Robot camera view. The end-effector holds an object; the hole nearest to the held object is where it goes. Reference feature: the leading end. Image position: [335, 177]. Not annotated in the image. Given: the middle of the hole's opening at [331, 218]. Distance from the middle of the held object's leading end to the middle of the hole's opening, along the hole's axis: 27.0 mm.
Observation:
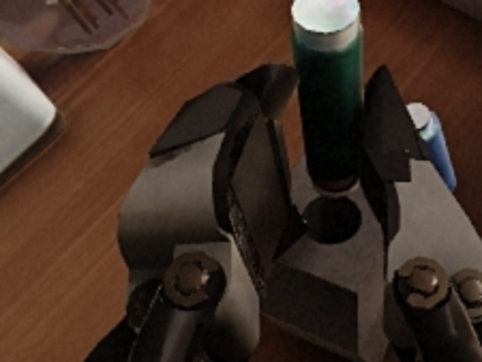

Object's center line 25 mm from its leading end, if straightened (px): [332, 115]
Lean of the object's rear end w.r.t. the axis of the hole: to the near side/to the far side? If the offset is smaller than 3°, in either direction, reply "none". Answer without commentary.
Near side
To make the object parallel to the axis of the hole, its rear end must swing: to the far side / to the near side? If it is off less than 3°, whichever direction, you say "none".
Far side
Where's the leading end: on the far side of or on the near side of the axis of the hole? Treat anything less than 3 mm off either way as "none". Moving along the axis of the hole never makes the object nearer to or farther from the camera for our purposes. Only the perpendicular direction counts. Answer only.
Near side
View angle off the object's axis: 31°
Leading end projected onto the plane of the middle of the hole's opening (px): [338, 232]
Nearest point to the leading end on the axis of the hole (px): [328, 163]
